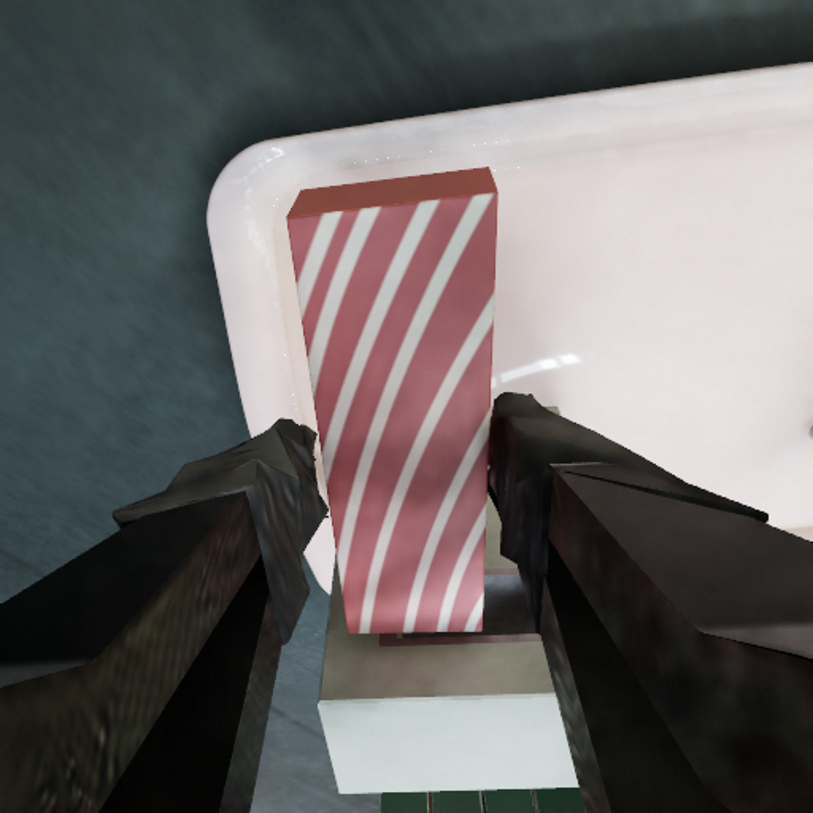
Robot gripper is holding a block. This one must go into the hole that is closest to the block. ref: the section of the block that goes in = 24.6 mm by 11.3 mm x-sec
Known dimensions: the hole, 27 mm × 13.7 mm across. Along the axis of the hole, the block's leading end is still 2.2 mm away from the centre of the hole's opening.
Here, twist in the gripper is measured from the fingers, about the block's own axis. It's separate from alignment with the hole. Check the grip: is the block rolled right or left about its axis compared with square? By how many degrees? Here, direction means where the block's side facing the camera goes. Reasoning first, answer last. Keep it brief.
Across its leading end, its midline runs from (350, 609) to (479, 606)
Square in the fingers, that would run from (350, 611) to (479, 605)
So it's rolled about 2° left
So: Left, 2°
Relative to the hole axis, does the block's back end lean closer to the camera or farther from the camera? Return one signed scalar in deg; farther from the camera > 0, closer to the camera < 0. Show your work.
Leading end at (415, 608)
50 mm back along its center line: (398, 379)
If it were straight, that would be at (400, 386)
The difference has a component of 6.8 px farther from the camera
At about 3.8 px/mm, that's 6.8 / 3.8 = 1.8 mm
Its back end leans asin(1.8 / 50) = 2° that way, so its leading end points closer to the camera
So: 2
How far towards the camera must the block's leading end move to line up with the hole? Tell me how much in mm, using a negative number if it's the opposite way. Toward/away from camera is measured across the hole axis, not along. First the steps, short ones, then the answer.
Leading end at (415, 608), hole at (466, 604)
Gap along the axis ≈ 2.2 mm
Pushed straight in, it lands at (415, 615)
Its miss has a component of 10.0 px closer to the camera
Scale that way ≈ 4.43 px/mm
Offset = 10.0 / 4.43 = 2.3 mm
So: -2.3
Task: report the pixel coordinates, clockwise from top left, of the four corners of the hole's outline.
(396, 578), (530, 573), (543, 633), (396, 638)
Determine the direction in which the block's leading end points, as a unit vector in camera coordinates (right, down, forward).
[0.05, 0.84, 0.54]
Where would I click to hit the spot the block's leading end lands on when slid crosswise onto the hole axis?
(466, 597)
